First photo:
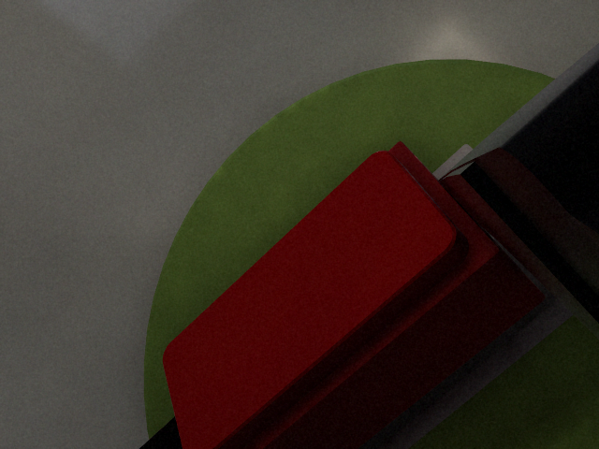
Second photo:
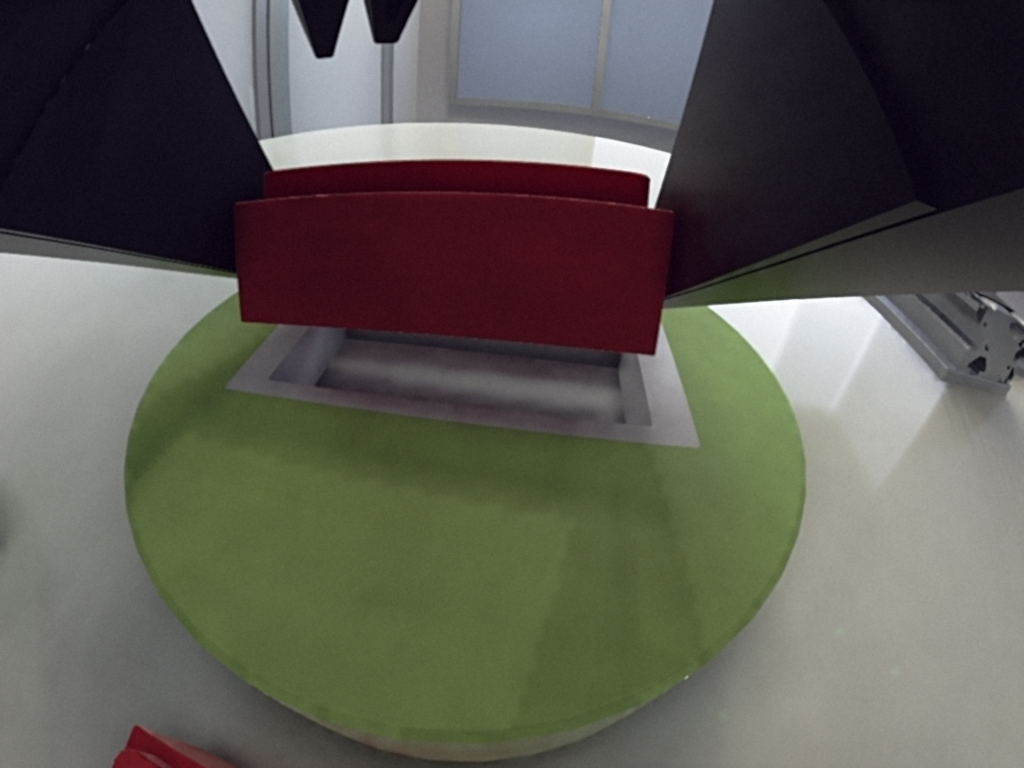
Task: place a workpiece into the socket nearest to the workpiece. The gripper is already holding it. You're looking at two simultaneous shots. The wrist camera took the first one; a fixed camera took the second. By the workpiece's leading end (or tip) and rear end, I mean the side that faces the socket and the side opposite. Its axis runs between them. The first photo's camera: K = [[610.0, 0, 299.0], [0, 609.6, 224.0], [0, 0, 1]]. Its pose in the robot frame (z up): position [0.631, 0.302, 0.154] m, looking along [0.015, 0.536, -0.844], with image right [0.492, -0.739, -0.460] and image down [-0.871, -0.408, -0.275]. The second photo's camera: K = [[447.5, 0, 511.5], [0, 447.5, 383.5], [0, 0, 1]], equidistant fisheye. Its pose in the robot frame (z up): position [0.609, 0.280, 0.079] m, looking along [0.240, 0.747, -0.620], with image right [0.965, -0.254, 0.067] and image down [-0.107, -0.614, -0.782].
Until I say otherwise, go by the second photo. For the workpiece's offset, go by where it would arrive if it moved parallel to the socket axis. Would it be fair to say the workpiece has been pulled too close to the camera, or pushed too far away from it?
pulled
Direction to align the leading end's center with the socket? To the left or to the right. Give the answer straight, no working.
Right
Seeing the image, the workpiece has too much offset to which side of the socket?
The left
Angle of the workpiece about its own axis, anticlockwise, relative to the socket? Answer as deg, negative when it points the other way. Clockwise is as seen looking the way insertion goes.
-2
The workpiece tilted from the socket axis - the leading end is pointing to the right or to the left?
Left
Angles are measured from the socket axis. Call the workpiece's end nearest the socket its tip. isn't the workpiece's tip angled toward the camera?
yes
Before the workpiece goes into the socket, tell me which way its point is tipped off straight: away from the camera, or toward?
Toward
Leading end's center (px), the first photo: (364, 346)
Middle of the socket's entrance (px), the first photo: (382, 336)
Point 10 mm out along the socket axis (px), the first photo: (364, 330)
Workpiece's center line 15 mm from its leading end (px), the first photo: (318, 320)
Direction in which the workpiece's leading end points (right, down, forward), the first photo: [0.61, 0.44, 0.66]
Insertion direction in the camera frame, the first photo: [0.46, 0.27, 0.84]
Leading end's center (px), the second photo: (449, 310)
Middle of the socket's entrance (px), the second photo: (464, 345)
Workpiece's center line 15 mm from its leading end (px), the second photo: (452, 222)
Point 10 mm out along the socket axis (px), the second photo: (465, 296)
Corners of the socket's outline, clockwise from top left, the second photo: (339, 292), (629, 321), (652, 426), (266, 379)
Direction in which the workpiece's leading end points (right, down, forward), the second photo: [-0.06, 0.93, 0.37]
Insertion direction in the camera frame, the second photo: [-0.07, 0.78, 0.62]
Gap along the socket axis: 7.9 mm
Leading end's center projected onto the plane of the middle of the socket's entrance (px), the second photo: (449, 349)
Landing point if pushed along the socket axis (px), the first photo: (378, 351)
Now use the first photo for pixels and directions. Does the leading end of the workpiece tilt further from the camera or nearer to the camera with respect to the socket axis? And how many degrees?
15 deg nearer
